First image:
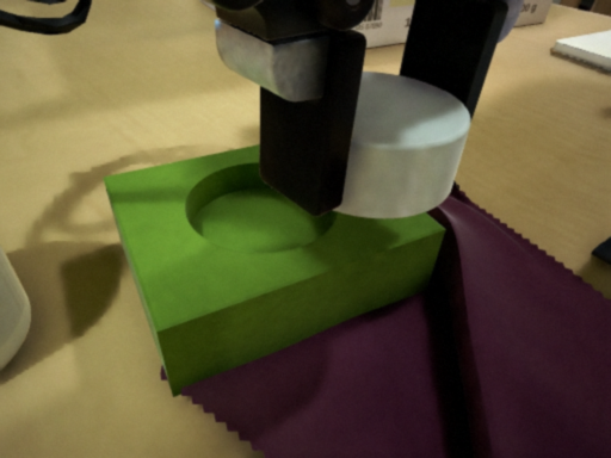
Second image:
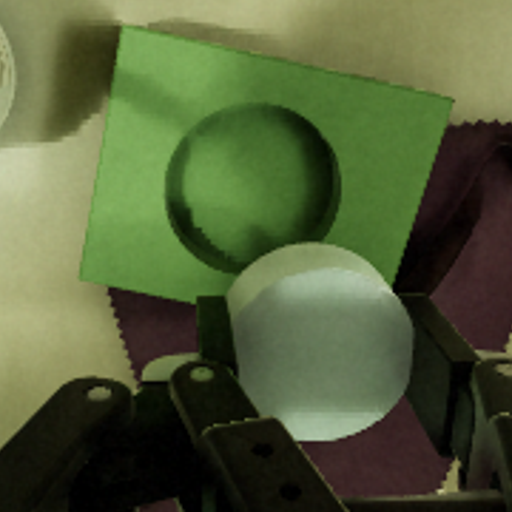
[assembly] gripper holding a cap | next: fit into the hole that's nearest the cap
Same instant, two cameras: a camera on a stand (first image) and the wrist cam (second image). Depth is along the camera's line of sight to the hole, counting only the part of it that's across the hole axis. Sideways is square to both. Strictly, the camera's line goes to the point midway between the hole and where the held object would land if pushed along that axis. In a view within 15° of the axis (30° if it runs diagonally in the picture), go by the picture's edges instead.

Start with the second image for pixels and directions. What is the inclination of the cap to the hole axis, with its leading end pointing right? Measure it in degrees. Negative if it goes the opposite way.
-1

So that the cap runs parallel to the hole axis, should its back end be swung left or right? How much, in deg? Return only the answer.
left, 1°

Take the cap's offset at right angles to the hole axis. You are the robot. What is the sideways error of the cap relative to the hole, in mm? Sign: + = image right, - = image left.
+1.9 mm

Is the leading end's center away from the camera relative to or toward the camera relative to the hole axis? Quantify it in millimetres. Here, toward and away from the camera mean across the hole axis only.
away, 31.7 mm

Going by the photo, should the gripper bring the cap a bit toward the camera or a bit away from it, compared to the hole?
A bit toward the camera, 31.7 mm.
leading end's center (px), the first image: (366, 168)
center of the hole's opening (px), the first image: (262, 201)
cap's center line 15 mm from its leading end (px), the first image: (375, 115)
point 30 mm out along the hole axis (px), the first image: (261, 113)
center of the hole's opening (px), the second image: (252, 193)
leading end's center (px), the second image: (306, 325)
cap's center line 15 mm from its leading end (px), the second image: (317, 353)
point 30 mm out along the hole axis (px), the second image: (262, 224)
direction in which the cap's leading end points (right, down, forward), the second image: [0.00, -0.32, 0.95]
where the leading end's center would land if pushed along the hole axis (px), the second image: (294, 292)
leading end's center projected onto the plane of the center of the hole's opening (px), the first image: (356, 232)
